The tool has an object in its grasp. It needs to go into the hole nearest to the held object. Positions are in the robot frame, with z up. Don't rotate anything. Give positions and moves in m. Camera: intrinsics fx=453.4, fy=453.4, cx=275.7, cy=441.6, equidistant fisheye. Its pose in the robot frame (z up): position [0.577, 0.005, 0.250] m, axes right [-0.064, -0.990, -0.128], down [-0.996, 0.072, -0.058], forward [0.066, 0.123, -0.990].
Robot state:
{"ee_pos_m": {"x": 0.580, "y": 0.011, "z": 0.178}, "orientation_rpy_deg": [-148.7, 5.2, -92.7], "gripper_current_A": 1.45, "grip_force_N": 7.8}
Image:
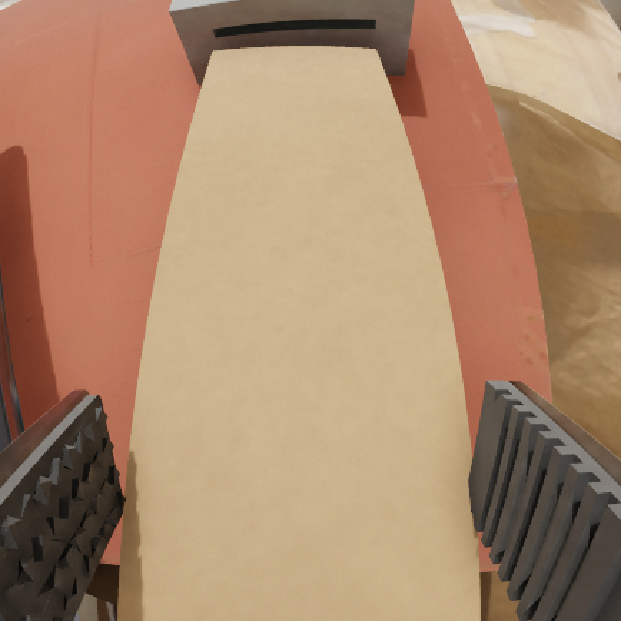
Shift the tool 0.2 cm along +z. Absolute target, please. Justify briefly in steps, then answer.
Now at {"x": 0.580, "y": 0.011, "z": 0.178}
Move by {"x": 0.000, "y": 0.000, "z": 0.002}
x: 0.580 + 0.000 = 0.580
y: 0.011 + 0.000 = 0.011
z: 0.178 + 0.002 = 0.180
=> {"x": 0.580, "y": 0.011, "z": 0.180}
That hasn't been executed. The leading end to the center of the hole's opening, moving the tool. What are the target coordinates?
{"x": 0.594, "y": 0.010, "z": 0.181}
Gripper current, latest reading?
1.45 A
